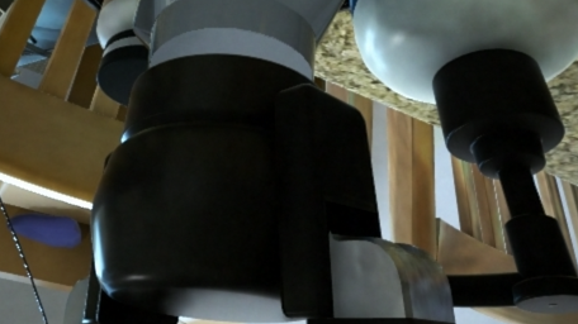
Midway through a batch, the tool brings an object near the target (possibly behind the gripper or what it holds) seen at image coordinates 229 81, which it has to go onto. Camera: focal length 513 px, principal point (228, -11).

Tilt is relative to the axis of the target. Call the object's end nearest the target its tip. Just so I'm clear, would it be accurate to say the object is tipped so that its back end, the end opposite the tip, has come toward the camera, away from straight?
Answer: No
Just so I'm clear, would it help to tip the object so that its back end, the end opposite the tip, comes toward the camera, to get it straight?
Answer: Yes
